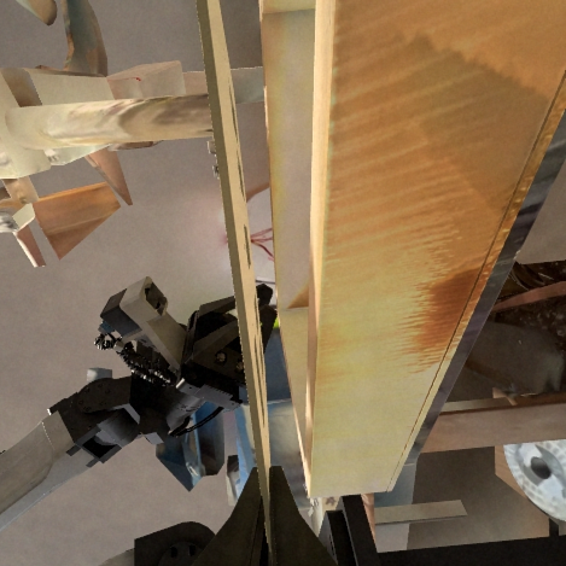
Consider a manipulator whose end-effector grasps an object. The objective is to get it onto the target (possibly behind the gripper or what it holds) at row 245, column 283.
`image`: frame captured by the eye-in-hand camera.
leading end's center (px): x=248, y=249
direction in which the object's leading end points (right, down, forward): [0.99, -0.11, -0.03]
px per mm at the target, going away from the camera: 0.2
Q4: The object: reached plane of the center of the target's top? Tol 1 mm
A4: no
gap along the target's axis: 18 mm
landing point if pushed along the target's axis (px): x=282, y=245
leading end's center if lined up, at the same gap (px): x=247, y=248
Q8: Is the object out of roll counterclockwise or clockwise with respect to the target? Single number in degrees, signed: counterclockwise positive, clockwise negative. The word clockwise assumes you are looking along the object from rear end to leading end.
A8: 23
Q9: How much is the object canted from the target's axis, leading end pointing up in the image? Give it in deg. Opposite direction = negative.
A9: 1
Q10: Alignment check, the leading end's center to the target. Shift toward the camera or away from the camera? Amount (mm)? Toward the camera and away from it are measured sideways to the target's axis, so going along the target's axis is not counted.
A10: Unclear from this view: probably between 19 mm toward and 6 mm away. I'd look again from closer, or from another side.
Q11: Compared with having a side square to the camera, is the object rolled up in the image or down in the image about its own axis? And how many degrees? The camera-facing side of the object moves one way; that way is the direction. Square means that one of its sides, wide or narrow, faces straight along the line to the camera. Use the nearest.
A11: 3 degrees down
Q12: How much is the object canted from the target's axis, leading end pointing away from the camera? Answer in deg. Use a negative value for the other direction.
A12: -1
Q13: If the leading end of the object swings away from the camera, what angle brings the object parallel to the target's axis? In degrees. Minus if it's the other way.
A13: 1
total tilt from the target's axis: 1 degree
